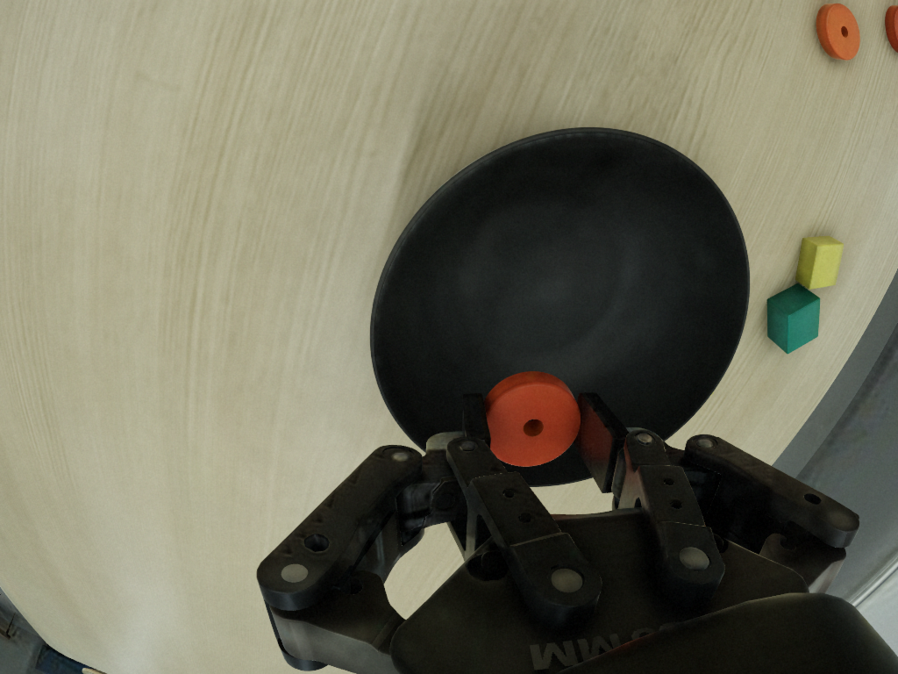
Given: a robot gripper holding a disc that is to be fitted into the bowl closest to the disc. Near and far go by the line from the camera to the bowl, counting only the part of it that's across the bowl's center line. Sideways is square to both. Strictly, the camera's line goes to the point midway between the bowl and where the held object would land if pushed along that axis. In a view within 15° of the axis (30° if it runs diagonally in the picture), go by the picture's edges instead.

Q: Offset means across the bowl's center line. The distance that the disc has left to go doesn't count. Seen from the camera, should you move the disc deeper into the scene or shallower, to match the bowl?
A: Shallower
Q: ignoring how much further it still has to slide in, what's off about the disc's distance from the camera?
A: it's too far
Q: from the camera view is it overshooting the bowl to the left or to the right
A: to the left
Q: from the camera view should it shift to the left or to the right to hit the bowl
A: to the right
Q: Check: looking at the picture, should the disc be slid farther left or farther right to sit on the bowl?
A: Farther right
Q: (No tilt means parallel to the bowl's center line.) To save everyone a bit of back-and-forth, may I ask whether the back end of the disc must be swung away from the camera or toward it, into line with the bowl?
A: Away
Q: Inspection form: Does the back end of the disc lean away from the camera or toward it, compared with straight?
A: The back end leans 8° toward the camera.
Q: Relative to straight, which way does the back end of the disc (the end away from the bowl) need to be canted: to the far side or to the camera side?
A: Far side
